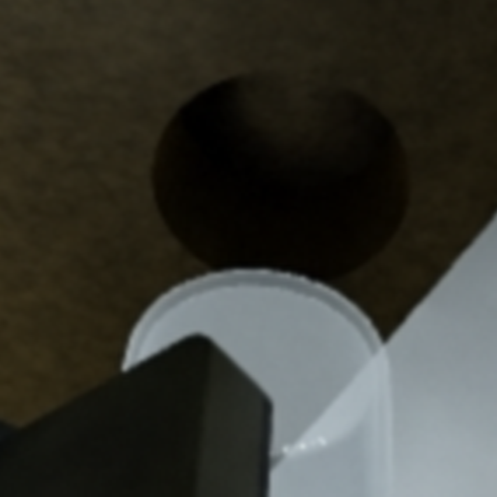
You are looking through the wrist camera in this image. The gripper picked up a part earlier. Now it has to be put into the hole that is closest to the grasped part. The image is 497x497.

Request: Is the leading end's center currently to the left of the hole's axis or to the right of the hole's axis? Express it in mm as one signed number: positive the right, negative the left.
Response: -0.5

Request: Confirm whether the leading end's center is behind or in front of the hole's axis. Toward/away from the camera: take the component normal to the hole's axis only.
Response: behind

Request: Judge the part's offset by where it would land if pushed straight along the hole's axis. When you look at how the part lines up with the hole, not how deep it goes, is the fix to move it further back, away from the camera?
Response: No
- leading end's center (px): (258, 366)
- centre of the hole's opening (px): (280, 185)
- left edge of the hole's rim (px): (151, 173)
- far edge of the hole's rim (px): (271, 286)
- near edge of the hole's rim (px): (291, 71)
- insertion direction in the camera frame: [0.09, -0.60, 0.79]
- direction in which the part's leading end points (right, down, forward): [0.09, -0.61, 0.78]
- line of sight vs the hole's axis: 34°
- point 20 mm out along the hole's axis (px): (268, 315)

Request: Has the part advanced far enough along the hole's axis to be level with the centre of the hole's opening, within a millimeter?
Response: no
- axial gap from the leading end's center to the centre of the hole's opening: 24.2 mm
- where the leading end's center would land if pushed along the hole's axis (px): (274, 202)
